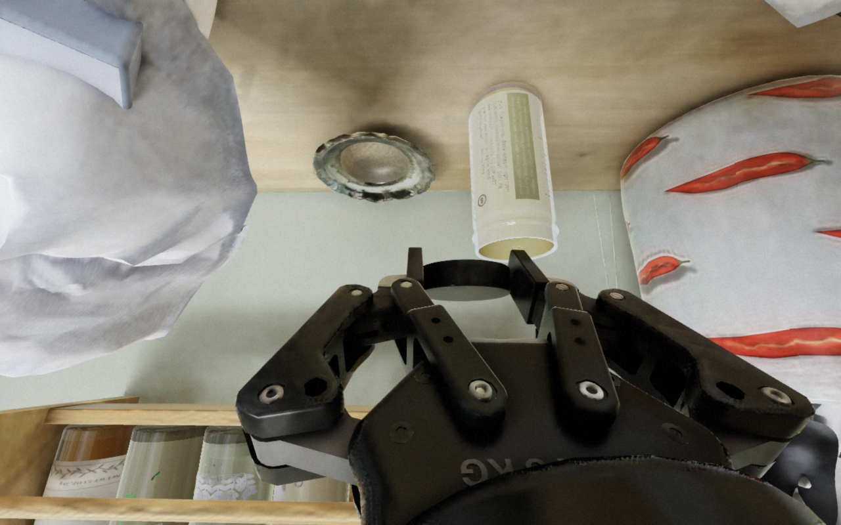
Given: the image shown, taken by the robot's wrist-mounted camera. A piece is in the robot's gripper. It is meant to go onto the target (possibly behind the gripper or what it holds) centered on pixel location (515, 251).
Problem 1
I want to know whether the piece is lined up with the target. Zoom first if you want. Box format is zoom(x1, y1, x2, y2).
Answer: zoom(290, 60, 620, 390)
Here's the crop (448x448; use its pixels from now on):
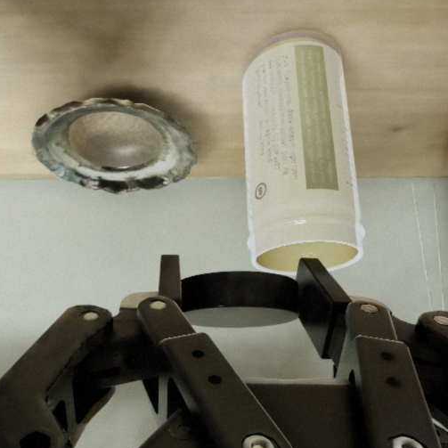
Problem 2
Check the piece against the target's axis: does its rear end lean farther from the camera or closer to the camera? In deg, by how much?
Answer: 1.0° farther
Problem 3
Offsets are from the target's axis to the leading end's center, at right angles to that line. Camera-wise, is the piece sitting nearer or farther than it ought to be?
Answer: nearer
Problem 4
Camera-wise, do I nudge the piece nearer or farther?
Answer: farther
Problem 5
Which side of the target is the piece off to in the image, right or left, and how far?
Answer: Left, 29.5 mm
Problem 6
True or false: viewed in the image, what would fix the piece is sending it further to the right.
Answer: True
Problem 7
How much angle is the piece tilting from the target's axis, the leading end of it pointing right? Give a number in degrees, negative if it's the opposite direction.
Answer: 0.3
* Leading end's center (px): (234, 287)
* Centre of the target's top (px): (305, 259)
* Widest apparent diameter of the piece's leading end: 126 px
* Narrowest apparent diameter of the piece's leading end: 30 px
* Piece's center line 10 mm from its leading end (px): (235, 311)
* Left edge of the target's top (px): (250, 263)
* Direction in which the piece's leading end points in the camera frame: [0.01, -0.96, 0.27]
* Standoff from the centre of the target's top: 13.0 mm
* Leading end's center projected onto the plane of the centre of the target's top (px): (233, 257)
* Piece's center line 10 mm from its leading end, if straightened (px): (235, 311)
